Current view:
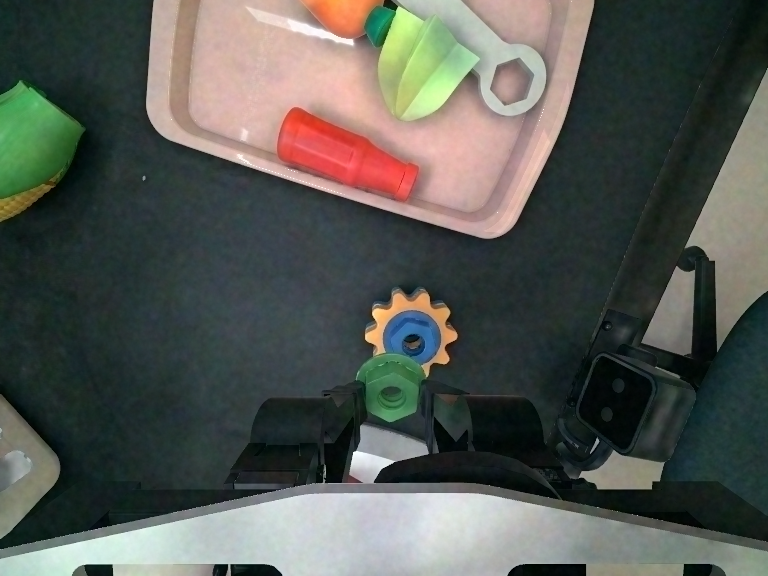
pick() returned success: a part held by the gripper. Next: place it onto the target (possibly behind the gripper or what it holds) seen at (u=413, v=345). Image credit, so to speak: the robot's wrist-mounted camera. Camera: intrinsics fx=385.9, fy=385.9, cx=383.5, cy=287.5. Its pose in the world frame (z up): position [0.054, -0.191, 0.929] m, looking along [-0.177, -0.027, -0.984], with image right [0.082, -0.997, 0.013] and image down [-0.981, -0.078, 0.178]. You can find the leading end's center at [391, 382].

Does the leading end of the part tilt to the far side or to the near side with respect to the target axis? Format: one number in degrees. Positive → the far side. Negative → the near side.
-10
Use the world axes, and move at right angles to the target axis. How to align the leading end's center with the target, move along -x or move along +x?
+x
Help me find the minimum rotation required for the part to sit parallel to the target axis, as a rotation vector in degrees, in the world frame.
[-1, 10, 0]
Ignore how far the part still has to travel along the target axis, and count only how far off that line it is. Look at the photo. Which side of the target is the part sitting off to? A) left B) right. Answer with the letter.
A
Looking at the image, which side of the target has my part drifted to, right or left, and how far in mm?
Left, 14.6 mm
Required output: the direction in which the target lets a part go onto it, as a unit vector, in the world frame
[0.00, 0.00, -1.00]
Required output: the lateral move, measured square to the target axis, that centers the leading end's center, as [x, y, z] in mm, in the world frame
[9.8, -12.6, 0.0]
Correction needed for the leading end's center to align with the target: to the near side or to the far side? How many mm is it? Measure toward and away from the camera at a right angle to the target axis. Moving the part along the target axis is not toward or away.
Near side, 6.4 mm
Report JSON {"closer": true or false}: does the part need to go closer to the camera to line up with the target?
{"closer": true}
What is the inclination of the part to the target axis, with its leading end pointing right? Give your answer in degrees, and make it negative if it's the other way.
2
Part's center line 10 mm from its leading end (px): [391, 395]
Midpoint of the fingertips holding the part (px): [393, 395]
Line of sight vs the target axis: 19 deg
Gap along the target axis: 29.8 mm
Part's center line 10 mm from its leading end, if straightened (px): [391, 391]
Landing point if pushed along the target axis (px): [389, 360]
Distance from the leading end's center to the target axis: 16.0 mm
